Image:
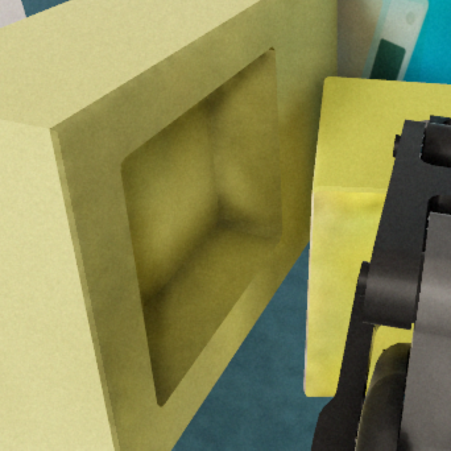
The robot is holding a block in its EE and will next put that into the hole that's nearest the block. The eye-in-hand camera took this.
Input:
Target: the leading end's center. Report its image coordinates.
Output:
(312, 222)
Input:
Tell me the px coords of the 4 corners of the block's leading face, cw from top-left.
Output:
(321, 74), (312, 243), (301, 398), (312, 190)
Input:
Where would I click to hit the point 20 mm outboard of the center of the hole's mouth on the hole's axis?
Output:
(288, 225)
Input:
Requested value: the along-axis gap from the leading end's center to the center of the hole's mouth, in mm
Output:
15.7
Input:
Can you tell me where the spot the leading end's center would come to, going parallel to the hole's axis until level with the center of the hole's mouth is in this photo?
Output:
(267, 212)
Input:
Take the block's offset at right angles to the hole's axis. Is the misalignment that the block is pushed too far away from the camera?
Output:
Yes
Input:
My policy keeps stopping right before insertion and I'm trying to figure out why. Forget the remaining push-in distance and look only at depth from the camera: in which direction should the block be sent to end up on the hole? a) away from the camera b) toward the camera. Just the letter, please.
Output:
b
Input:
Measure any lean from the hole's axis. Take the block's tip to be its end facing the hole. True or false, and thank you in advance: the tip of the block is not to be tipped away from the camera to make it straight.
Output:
False
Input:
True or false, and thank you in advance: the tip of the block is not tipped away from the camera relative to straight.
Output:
True
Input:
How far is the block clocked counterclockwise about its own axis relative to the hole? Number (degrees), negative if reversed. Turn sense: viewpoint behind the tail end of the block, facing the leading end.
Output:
-1
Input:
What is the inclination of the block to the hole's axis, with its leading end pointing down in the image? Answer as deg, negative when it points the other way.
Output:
10
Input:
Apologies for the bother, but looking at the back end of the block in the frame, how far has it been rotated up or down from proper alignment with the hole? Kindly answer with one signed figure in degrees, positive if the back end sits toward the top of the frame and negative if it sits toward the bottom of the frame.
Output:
+10°
